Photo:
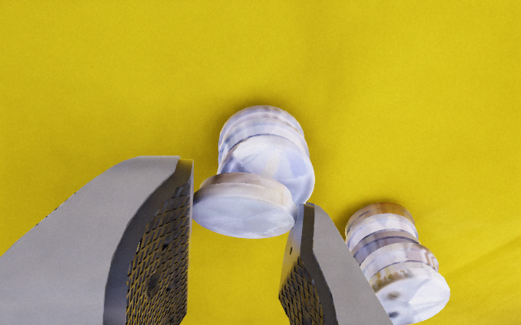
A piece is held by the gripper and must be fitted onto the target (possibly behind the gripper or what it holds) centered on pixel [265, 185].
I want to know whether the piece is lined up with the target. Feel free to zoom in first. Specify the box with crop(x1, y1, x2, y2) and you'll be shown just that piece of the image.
crop(110, 50, 350, 290)
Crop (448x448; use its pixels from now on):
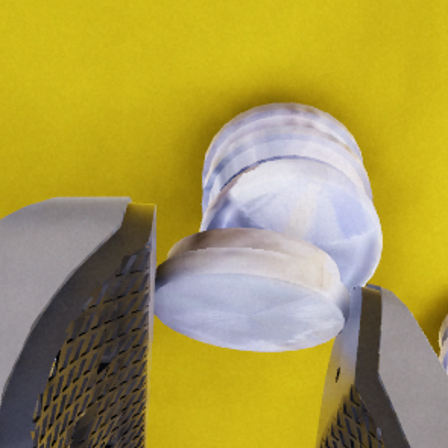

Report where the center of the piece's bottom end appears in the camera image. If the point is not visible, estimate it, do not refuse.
(252,271)

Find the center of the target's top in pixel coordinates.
(290,253)

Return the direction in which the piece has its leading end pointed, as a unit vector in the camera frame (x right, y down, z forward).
[0.08, -0.85, 0.53]

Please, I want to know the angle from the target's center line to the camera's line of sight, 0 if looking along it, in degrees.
38°

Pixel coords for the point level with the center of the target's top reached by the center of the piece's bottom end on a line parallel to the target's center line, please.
(253,248)

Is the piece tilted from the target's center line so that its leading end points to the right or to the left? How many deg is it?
Right, 6°

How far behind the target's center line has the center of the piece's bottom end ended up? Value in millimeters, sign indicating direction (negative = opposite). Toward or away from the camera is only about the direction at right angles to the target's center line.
-1

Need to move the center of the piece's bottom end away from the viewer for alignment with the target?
Yes

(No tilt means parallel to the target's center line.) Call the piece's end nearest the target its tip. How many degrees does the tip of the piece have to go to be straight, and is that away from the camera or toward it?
23°, away from the camera

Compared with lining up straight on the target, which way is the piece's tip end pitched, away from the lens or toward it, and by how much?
Toward the lens, 23°

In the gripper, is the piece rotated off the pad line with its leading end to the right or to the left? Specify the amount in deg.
0°
